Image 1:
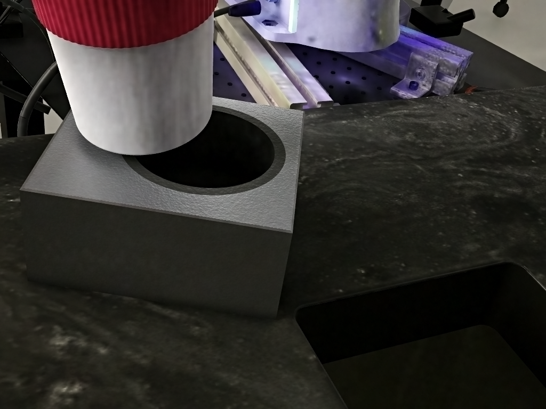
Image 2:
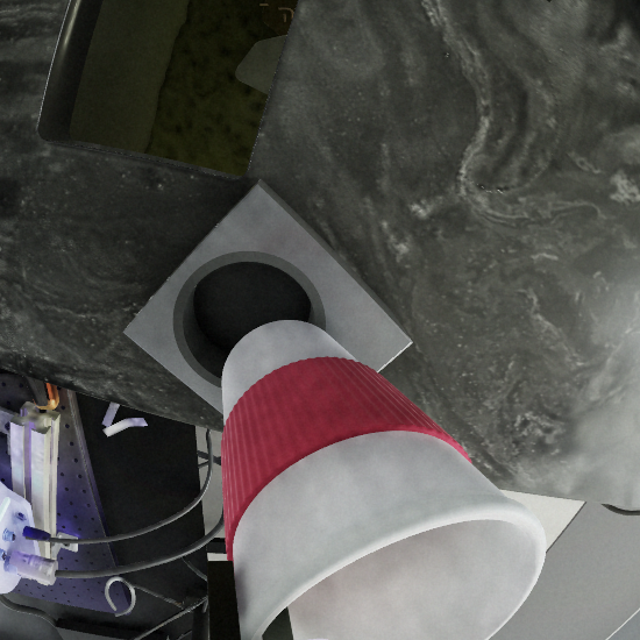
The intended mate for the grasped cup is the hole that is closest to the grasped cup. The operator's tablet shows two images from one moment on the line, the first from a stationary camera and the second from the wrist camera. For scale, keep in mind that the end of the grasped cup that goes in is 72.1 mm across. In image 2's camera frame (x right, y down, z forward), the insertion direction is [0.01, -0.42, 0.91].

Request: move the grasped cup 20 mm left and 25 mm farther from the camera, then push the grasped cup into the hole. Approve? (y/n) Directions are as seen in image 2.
No. That move goes the wrong way. Swing the grasped cup's tail end 10.8 deg left and 3.0 deg farther from the camera, pivoting on its leading end. Move the grasped cup 20 mm left and 25 mm closer to the camera. Then push it straight in.
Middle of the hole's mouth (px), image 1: [203, 145]
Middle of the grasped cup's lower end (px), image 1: [144, 111]
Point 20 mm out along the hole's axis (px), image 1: [206, 111]
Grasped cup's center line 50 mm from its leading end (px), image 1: [132, 24]
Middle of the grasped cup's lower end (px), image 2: [283, 378]
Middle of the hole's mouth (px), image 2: [248, 326]
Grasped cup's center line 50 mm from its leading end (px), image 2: [307, 426]
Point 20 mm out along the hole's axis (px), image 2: [246, 341]
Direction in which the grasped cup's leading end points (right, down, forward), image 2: [-0.18, -0.37, 0.91]
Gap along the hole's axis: 11 mm
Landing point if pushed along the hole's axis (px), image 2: [283, 369]
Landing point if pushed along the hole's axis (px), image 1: [143, 130]
